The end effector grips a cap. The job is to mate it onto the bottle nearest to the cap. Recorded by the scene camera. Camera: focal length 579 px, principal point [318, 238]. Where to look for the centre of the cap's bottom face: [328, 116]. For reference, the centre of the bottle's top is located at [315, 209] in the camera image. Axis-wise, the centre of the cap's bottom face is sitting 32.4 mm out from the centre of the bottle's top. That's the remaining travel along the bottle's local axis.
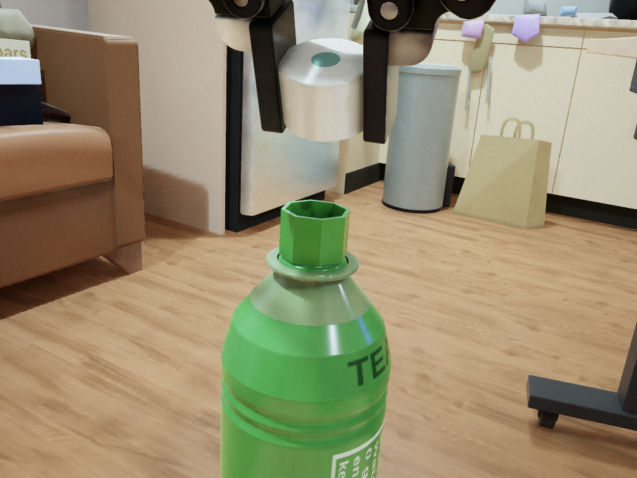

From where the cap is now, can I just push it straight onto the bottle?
No. Swing the cap's top 5.6° right and 25.7° away from the camera, pivoting on its leading end. Move the cap 2 mm left. Then slide it straight on.
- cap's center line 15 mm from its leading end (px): [326, 75]
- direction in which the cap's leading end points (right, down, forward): [0.05, 0.71, 0.71]
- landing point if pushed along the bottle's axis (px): [321, 209]
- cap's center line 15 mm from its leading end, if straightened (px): [331, 69]
